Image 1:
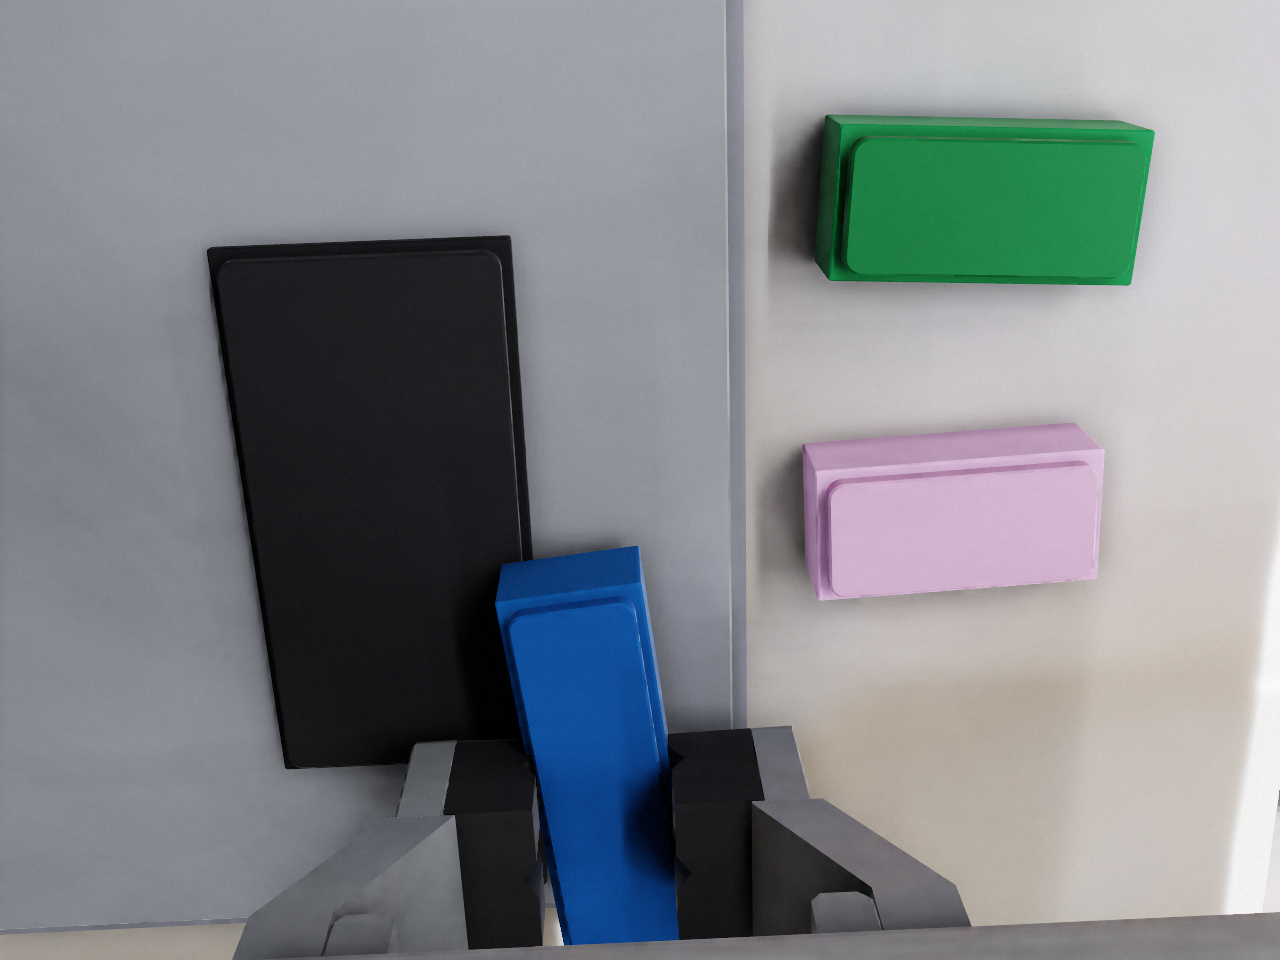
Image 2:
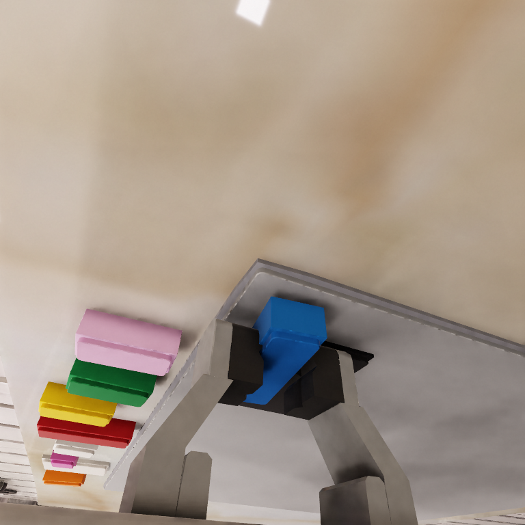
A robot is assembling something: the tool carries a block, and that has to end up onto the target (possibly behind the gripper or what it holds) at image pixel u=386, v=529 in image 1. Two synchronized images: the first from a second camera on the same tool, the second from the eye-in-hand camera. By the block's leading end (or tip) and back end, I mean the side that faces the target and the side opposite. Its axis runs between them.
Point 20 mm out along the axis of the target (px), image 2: [292, 440]
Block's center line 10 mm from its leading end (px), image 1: [601, 782]
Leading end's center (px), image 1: [601, 734]
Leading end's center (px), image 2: [269, 342]
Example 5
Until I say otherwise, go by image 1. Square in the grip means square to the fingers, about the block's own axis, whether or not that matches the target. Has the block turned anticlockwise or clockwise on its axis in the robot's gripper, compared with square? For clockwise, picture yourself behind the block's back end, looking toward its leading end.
Anticlockwise
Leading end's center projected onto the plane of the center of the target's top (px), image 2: [269, 341]
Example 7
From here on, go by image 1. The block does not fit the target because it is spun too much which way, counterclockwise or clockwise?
counterclockwise
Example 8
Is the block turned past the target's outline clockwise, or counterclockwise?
counterclockwise
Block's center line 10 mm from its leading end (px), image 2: [268, 371]
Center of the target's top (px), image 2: [291, 386]
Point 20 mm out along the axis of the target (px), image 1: [357, 610]
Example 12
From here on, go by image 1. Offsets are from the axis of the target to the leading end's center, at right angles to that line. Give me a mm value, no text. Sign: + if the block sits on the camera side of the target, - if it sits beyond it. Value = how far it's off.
-23
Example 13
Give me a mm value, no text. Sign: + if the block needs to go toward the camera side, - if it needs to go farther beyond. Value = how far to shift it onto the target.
23
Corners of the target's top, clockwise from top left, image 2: [228, 403], [295, 342], [371, 363], [288, 415]
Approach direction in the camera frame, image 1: [-0.03, -0.36, 0.93]
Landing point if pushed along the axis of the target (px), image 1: [601, 733]
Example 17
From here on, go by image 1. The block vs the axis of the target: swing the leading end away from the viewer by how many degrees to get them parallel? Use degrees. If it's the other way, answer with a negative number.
+0.4
